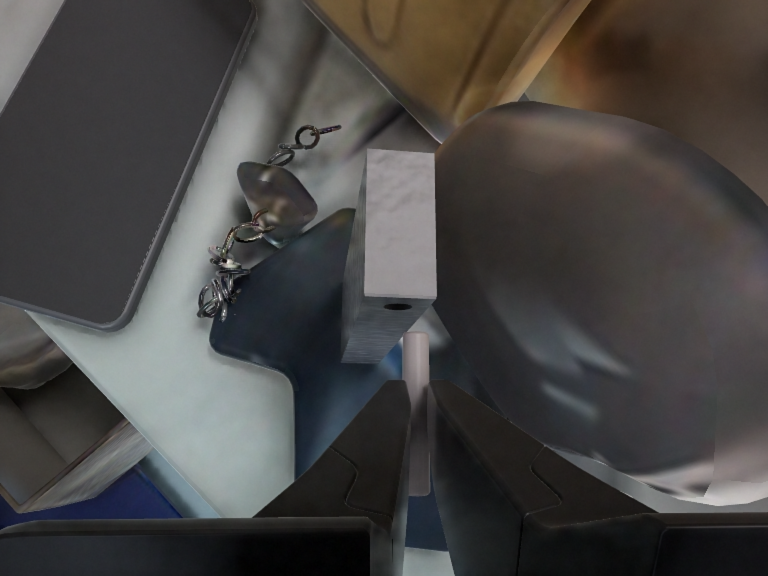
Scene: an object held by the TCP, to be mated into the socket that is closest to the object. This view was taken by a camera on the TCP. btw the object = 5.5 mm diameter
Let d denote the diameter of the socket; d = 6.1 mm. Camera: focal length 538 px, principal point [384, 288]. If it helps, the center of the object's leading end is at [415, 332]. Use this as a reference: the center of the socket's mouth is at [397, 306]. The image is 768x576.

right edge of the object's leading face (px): [428, 332]
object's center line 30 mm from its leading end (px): [416, 479]
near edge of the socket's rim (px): [397, 303]
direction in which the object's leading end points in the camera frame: [0.01, -0.98, 0.19]
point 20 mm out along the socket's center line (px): [397, 402]
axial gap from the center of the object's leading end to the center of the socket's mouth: 5.1 mm
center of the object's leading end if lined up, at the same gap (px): [397, 330]
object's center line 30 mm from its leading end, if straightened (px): [416, 481]
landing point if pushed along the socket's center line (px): [415, 309]
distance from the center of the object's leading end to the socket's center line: 4.4 mm
